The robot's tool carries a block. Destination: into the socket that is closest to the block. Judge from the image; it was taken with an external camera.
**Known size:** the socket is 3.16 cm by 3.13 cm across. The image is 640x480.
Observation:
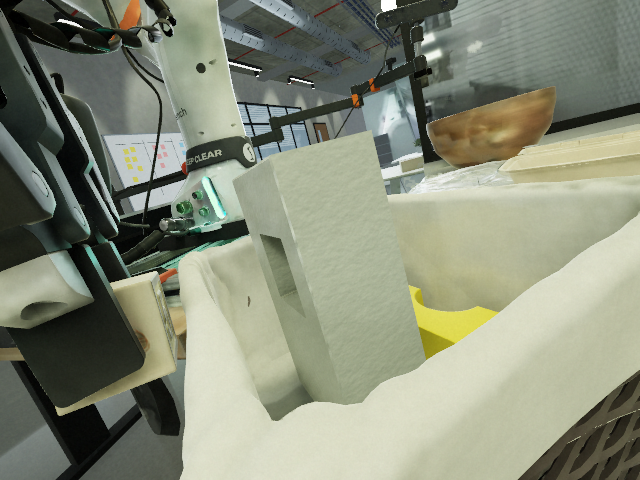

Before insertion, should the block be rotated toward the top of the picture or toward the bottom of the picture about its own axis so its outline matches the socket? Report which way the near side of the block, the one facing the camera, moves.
down

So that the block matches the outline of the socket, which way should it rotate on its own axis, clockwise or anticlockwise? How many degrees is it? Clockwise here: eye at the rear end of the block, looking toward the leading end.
4.1° clockwise

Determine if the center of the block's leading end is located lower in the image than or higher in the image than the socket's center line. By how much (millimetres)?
1.2 mm higher

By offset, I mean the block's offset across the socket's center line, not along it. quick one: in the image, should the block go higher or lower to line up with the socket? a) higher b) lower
b

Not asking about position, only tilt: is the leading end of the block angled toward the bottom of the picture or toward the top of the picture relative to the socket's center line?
down

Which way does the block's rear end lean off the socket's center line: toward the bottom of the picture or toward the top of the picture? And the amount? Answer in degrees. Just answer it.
4.9° up

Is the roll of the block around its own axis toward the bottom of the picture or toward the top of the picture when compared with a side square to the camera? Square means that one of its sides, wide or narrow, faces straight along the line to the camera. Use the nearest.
down

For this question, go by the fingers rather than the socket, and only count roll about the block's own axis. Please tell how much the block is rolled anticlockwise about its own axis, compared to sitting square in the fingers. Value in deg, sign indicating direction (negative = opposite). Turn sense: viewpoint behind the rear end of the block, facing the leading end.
1.9
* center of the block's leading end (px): [166, 315]
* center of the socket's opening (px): [280, 272]
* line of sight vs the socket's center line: 77.1°
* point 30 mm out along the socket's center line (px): [206, 302]
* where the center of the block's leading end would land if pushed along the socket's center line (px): [281, 269]
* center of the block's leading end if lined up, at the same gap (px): [168, 318]
